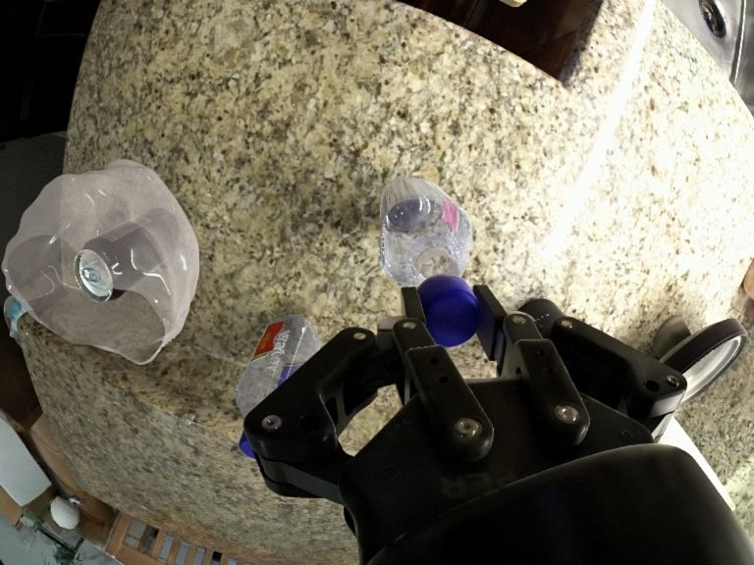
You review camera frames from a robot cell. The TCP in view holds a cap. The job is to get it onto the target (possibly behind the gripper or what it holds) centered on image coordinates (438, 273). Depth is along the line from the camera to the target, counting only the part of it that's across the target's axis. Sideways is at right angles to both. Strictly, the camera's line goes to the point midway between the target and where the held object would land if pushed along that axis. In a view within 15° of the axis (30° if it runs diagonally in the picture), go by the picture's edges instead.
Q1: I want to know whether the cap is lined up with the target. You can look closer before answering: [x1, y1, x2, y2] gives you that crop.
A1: [370, 230, 490, 350]
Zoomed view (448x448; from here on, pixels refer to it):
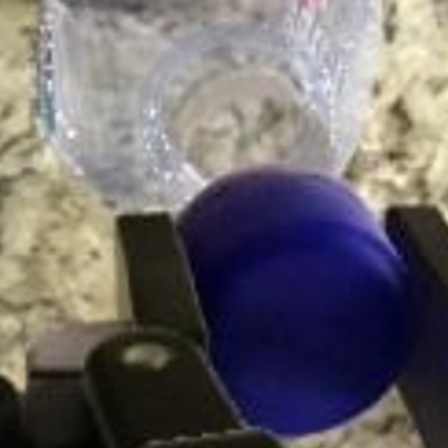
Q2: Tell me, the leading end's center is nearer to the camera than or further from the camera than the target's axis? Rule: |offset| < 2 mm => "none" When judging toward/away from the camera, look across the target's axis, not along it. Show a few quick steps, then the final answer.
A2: Leading end at [272, 269], target at [255, 164]
Gap along the axis ≈ 23.5 mm
Pushed straight on, it lands at [245, 196]
Its miss has a component of 25.6 px further from the camera
Scale that way ≈ 5.95 px/mm
Offset = 25.6 / 5.95 = 4.3 mm
So: further
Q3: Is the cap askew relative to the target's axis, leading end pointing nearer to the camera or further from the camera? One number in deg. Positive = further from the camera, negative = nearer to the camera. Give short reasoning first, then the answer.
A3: If it were straight, the cap would be seen about 30° from end-on
It's seen about 26° from end-on
Its back end leans 30 - 26 = 4° nearer to the camera, so its leading end points further from the camera
So: 4
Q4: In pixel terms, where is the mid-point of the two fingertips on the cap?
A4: [273, 276]
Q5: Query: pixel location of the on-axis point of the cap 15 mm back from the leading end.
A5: [292, 317]
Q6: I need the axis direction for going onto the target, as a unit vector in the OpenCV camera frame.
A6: [0.00, -0.42, 0.91]
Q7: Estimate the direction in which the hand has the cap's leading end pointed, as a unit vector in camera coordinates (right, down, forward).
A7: [0.00, -0.35, 0.94]
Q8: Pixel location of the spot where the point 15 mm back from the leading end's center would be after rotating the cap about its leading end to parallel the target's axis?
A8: [292, 325]
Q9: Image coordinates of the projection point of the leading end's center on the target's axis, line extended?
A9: [285, 234]
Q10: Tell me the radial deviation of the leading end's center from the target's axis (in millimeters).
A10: 5.4
